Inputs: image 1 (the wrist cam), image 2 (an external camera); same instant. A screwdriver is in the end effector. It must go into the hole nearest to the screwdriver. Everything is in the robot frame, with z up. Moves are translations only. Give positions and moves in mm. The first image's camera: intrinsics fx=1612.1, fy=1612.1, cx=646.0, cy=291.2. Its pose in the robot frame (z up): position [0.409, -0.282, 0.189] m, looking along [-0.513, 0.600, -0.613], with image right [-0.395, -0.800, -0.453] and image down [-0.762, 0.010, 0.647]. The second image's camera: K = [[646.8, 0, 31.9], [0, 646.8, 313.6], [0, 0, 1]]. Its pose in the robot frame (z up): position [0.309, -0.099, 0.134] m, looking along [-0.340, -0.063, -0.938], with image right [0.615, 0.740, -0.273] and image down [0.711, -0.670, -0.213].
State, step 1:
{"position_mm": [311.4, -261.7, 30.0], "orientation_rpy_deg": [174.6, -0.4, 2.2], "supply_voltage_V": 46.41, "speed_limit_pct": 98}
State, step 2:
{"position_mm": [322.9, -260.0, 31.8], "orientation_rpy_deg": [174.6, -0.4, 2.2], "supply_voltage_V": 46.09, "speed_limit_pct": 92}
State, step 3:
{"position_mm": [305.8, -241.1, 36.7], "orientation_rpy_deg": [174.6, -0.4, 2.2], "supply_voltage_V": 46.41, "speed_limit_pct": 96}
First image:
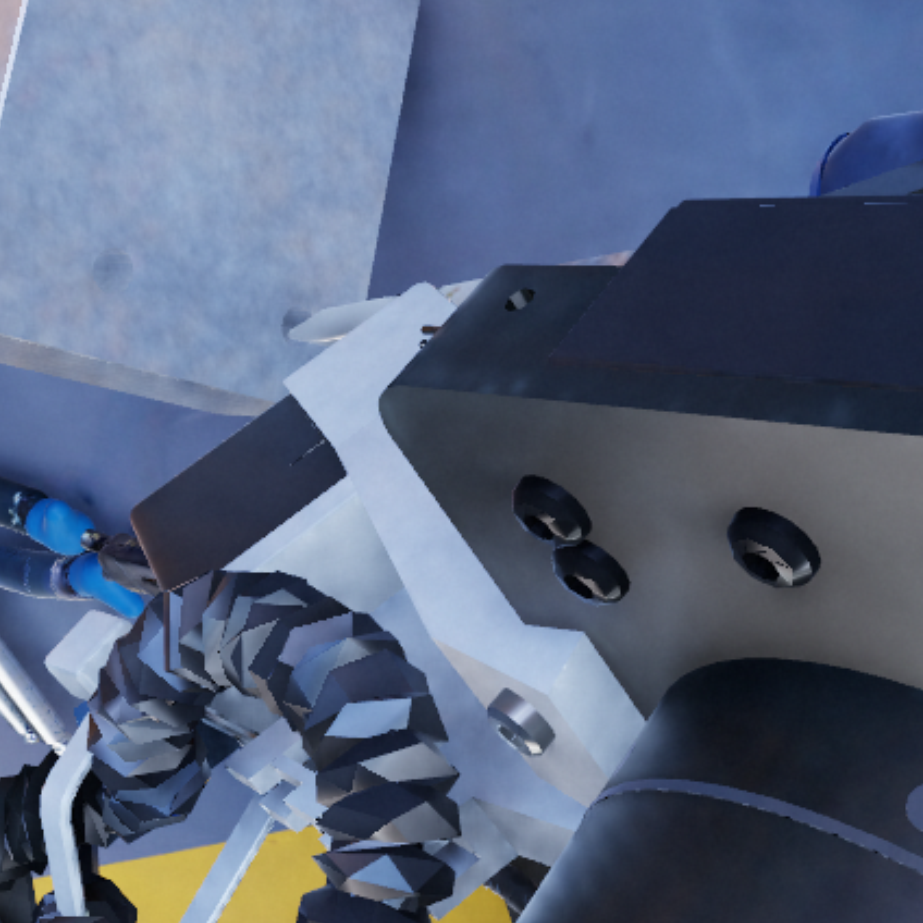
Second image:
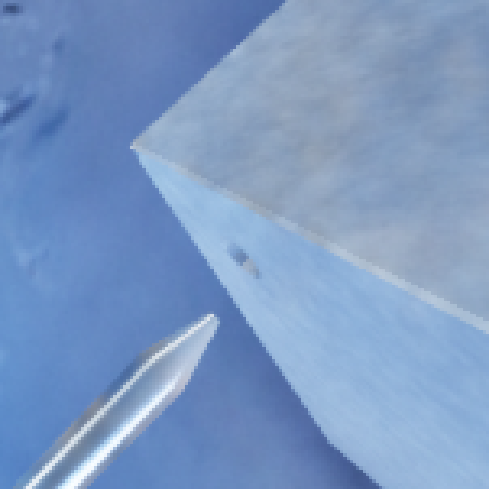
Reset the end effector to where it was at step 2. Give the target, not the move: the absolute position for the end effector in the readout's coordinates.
[322.9, -260.0, 31.8]

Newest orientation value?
[174.6, -0.4, 2.2]
